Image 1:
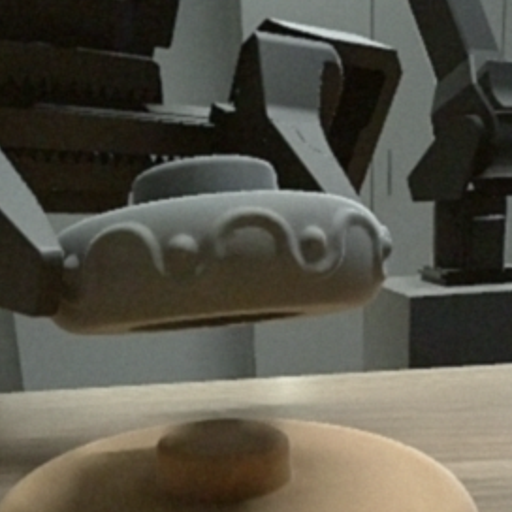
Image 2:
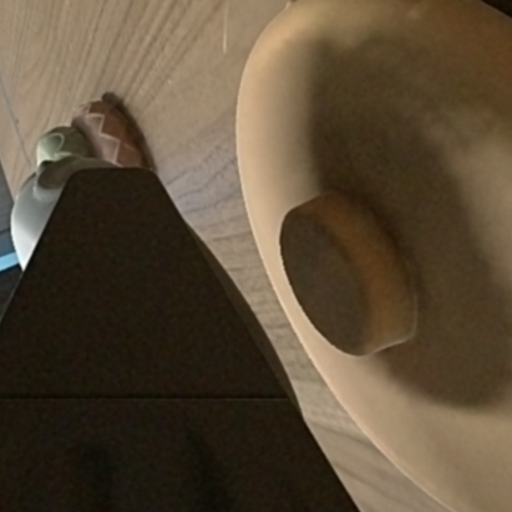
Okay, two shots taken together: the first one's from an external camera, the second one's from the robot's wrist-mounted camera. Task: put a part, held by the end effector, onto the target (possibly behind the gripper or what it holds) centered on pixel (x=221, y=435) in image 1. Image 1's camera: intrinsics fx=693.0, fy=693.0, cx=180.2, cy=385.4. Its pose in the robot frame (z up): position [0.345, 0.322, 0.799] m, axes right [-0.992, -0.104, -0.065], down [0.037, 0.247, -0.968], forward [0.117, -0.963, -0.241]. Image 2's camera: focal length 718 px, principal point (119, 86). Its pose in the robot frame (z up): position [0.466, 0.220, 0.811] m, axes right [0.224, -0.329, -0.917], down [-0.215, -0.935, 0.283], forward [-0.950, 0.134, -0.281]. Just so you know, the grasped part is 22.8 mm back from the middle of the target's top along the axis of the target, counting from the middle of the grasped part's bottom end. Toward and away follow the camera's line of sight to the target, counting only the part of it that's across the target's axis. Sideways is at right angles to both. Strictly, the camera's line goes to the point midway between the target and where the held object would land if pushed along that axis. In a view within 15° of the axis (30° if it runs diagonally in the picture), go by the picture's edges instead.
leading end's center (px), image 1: (215, 322)
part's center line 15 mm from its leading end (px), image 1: (208, 238)
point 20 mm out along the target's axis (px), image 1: (216, 333)
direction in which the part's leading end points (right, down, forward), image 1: [0.09, 1.00, 0.04]
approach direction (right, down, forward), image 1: [0.06, 0.97, 0.24]
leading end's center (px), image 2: (187, 310)
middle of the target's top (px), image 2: (319, 283)
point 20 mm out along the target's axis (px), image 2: (212, 328)
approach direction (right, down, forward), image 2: [0.92, -0.28, 0.28]
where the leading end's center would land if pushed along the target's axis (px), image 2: (309, 259)
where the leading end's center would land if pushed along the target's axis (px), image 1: (222, 442)

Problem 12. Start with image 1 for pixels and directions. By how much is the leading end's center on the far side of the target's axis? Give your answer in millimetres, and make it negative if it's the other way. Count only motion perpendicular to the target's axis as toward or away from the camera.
-4.1

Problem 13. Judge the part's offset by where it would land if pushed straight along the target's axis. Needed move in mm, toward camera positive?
-4.1 mm

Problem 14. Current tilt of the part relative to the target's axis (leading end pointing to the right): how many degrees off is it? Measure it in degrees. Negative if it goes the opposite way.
2

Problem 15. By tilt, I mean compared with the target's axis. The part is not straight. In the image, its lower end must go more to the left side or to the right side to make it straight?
left

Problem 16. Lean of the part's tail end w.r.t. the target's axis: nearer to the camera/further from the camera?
further

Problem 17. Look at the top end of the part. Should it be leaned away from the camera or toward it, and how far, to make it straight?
Toward the camera, 12 degrees

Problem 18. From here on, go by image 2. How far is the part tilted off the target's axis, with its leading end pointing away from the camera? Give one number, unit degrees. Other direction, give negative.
0
